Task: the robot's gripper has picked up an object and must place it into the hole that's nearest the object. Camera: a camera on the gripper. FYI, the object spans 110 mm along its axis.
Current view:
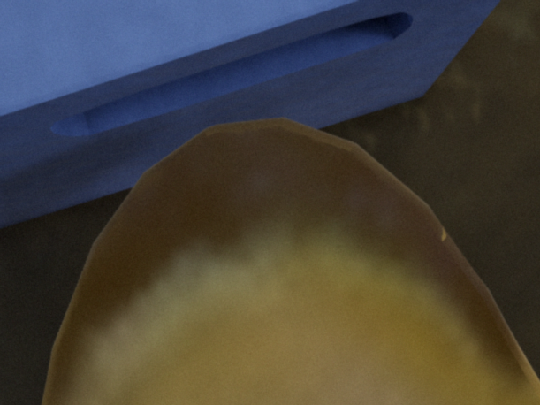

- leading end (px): x=249, y=121
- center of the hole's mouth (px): x=232, y=77
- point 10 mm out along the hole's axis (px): x=256, y=156
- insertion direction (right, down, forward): [-0.29, -0.96, 0.03]
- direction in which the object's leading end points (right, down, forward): [-0.10, -0.99, 0.03]
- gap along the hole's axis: 6.1 mm
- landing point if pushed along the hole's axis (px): x=233, y=71
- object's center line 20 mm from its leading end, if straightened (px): x=298, y=285
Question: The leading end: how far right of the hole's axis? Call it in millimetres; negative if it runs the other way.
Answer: 0.4
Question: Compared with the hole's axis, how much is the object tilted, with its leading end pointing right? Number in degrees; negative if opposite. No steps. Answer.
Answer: 11
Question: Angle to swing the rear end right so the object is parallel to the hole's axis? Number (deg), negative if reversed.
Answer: 11
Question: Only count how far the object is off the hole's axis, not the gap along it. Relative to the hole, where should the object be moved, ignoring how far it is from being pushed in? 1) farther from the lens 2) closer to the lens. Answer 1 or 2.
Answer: 1
